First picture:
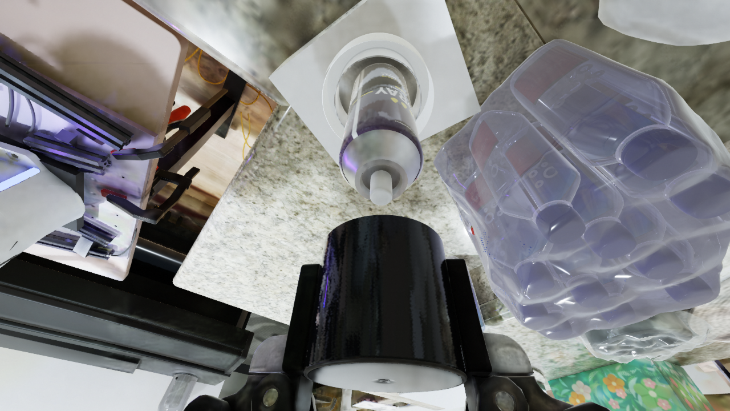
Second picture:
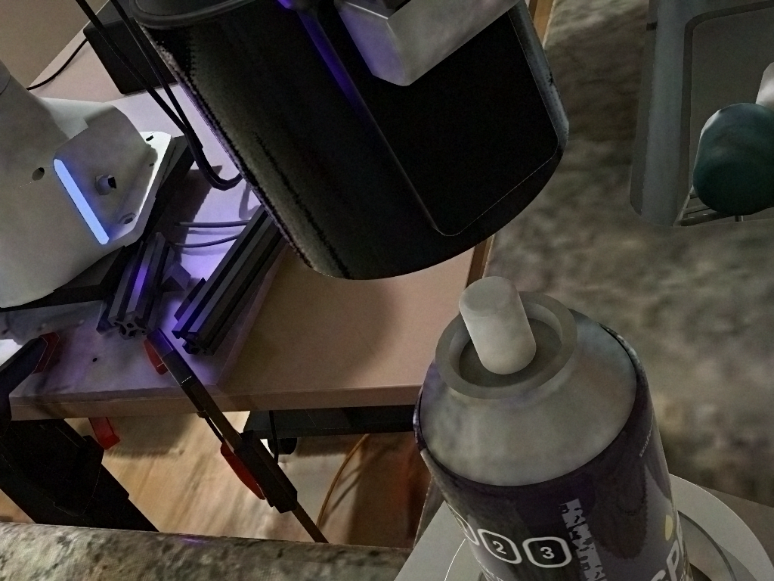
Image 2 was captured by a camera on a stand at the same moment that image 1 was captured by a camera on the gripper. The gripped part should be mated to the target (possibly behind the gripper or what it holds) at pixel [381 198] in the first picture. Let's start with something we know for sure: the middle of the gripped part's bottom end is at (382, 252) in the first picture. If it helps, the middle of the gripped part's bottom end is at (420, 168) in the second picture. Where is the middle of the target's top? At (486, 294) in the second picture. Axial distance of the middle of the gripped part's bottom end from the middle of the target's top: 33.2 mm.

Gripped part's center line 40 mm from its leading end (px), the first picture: (383, 354)
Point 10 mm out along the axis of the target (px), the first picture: (381, 211)
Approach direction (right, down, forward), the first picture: [0.04, -0.67, 0.74]
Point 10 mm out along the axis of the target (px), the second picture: (472, 256)
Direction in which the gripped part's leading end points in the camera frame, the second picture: [0.42, 0.66, 0.62]
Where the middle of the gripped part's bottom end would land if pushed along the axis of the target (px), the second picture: (473, 303)
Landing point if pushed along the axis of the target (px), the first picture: (381, 202)
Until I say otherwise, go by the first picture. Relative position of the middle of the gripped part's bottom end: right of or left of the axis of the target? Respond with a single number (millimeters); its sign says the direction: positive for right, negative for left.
0.3
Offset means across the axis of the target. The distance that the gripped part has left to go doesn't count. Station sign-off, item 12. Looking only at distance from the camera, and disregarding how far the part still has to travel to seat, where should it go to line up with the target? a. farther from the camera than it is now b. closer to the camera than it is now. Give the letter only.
b
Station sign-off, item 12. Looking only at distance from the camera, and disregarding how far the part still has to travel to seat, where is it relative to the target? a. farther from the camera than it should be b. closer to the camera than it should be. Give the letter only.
a
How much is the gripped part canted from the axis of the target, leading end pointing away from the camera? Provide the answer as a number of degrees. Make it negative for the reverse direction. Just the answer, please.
-5
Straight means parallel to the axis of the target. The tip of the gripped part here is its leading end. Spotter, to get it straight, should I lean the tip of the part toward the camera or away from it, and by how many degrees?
Away from the camera, 5°
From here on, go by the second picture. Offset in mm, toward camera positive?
1.2 mm
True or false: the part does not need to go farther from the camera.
False
